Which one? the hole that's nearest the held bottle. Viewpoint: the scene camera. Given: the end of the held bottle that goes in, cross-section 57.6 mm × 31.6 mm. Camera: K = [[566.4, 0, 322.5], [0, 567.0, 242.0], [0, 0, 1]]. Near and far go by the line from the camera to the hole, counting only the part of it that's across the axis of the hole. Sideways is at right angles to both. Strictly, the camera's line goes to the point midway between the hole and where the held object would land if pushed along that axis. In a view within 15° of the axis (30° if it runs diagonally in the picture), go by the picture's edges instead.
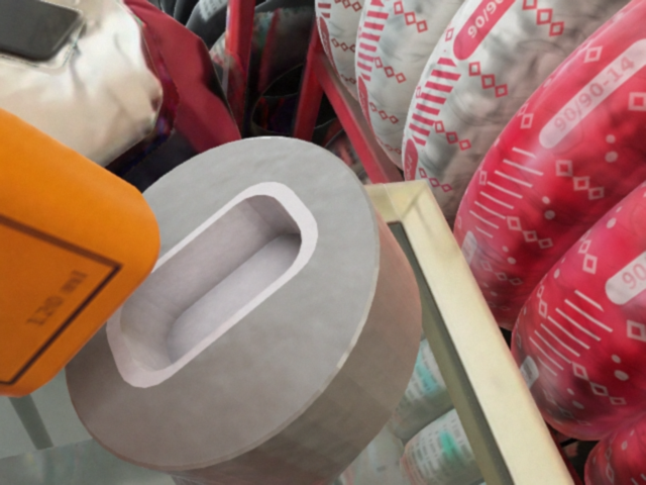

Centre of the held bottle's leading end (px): (83, 292)
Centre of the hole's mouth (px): (207, 278)
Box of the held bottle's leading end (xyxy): [12, 200, 164, 391]
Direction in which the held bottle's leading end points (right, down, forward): [0.48, 0.35, 0.80]
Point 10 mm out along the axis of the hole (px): (186, 261)
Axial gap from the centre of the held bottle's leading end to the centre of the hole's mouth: 22.7 mm
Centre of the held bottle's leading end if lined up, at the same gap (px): (156, 237)
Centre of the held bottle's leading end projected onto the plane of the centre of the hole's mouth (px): (142, 326)
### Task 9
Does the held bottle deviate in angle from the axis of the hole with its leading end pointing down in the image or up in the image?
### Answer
Up
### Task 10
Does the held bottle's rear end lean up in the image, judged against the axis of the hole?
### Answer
No
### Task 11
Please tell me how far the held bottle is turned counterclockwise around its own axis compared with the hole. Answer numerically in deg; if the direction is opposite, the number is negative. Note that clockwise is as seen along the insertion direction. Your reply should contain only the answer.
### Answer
1
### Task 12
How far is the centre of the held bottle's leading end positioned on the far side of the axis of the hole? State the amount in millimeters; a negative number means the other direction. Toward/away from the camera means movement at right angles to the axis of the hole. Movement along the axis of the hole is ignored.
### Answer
9.4
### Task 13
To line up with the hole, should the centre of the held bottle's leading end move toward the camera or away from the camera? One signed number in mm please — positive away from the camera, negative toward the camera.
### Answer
-9.4
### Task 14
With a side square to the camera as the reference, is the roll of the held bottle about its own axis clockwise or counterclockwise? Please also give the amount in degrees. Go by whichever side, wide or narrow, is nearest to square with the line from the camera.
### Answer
Clockwise, 32 deg
